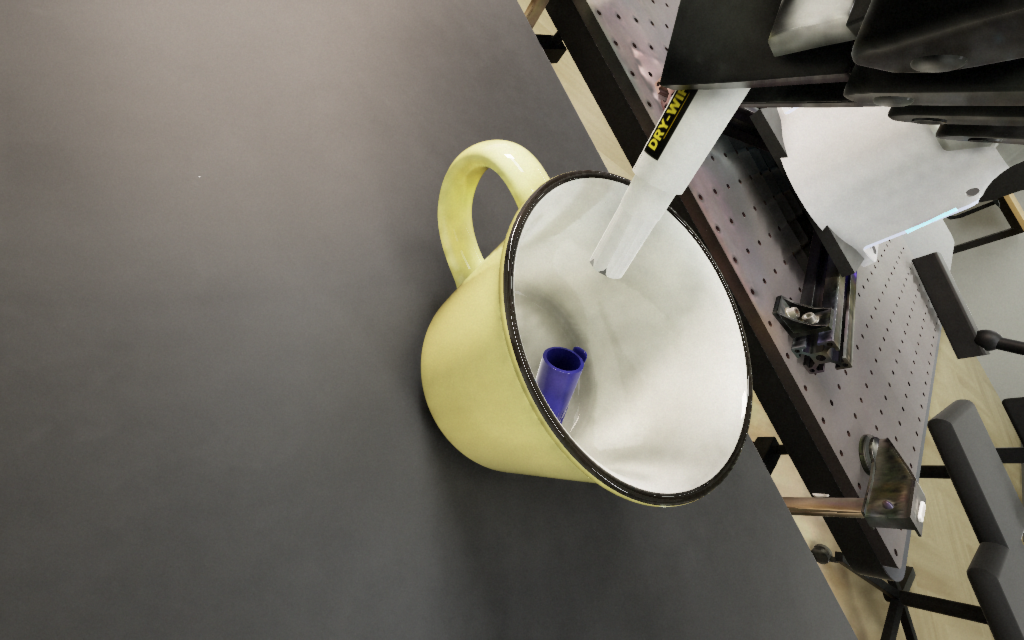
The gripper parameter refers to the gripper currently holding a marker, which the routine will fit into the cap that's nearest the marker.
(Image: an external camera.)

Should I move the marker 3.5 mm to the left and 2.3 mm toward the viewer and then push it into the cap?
Not yet. Swing the marker's tail end 10° to the left and 6° away from the viewer, pivoting on its leading end. Then make that move, and guide it straight in.
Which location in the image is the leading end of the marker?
(606, 267)
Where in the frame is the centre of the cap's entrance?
(563, 359)
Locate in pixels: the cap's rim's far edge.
(566, 349)
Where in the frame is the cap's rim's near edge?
(559, 369)
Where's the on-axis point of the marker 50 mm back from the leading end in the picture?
(703, 103)
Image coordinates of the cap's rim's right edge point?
(580, 365)
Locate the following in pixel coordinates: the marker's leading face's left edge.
(589, 259)
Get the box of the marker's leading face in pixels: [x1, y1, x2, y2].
[589, 256, 622, 278]
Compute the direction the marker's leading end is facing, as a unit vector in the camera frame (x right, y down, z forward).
[-0.32, 0.71, 0.62]
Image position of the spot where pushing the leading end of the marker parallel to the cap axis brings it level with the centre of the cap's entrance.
(573, 358)
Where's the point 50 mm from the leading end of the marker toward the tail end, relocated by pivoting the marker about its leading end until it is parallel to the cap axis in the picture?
(668, 91)
